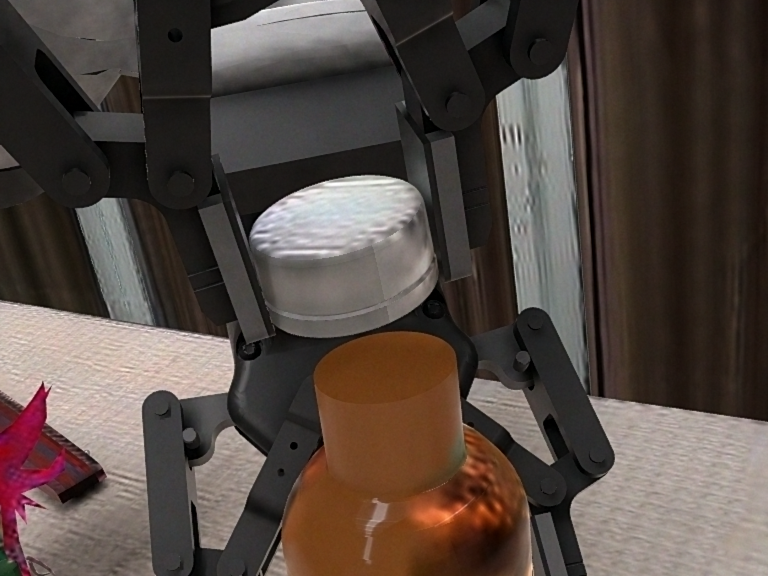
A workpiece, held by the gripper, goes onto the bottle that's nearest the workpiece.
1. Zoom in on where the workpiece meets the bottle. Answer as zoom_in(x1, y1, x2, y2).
zoom_in(190, 130, 500, 440)
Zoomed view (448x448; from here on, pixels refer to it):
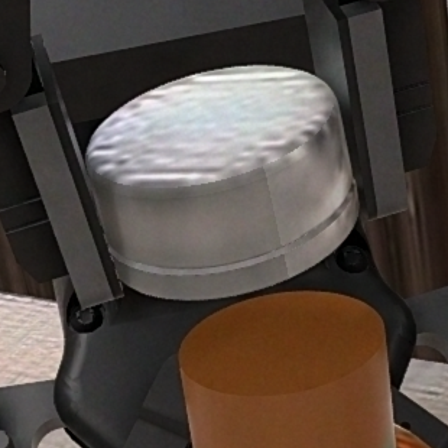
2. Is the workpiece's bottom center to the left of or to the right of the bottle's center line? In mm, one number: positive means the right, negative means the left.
-4.5
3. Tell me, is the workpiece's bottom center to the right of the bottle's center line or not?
No
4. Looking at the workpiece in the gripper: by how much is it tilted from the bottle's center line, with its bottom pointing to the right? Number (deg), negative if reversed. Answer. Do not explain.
4.3
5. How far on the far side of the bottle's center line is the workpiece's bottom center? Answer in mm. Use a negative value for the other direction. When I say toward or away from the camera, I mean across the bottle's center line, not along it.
3.1
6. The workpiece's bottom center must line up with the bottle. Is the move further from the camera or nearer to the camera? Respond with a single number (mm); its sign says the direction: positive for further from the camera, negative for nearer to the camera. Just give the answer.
-3.1
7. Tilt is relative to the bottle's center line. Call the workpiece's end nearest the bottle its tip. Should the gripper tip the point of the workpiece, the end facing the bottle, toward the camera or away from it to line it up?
Toward the camera
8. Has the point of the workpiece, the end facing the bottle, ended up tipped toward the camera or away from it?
Away from it
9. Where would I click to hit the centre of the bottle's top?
(281, 340)
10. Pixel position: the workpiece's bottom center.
(233, 226)
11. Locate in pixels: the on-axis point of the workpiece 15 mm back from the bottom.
(212, 144)
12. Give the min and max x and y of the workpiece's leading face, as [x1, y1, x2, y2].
[109, 162, 359, 301]
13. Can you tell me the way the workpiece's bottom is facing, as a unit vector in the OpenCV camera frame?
[0.20, 0.84, 0.50]
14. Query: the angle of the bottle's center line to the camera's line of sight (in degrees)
61.1 degrees
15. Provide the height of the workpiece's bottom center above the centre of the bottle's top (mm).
20.0 mm
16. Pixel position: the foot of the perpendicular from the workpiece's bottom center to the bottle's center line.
(263, 229)
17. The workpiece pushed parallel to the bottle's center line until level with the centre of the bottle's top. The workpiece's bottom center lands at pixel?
(252, 335)
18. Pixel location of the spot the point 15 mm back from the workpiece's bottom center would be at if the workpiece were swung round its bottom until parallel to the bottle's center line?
(218, 139)
